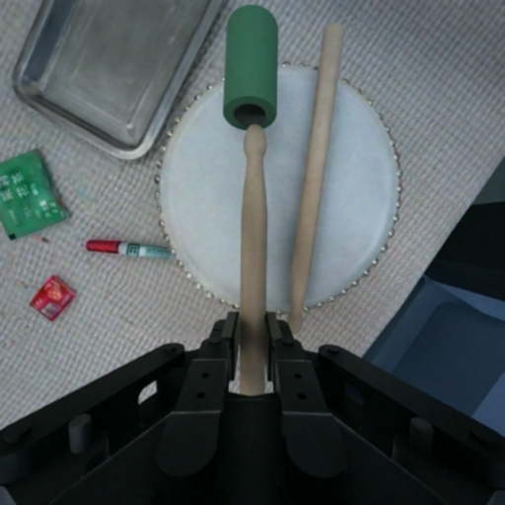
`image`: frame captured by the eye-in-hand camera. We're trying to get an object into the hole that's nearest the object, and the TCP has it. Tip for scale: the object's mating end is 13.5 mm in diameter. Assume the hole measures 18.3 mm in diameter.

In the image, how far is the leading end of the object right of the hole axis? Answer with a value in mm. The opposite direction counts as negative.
3
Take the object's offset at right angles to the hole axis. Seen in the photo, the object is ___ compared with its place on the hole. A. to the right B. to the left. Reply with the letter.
A
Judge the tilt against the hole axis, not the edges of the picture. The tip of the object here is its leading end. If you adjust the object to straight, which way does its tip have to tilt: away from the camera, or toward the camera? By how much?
Away from the camera, 10 degrees
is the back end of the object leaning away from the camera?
yes
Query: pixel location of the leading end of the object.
(255, 125)
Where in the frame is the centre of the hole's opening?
(249, 115)
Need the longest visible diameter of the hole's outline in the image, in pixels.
32 px
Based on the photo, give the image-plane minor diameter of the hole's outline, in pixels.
21 px
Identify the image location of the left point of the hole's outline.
(233, 114)
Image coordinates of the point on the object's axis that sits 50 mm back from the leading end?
(254, 214)
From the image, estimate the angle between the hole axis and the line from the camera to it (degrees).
55°
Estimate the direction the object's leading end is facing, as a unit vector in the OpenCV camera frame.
[0.01, -1.00, -0.06]
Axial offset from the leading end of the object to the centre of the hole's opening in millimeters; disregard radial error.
6 mm
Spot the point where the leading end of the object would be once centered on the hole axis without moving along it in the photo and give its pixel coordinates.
(249, 125)
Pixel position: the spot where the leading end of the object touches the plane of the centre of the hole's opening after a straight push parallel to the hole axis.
(255, 115)
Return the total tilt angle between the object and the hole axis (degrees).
10°
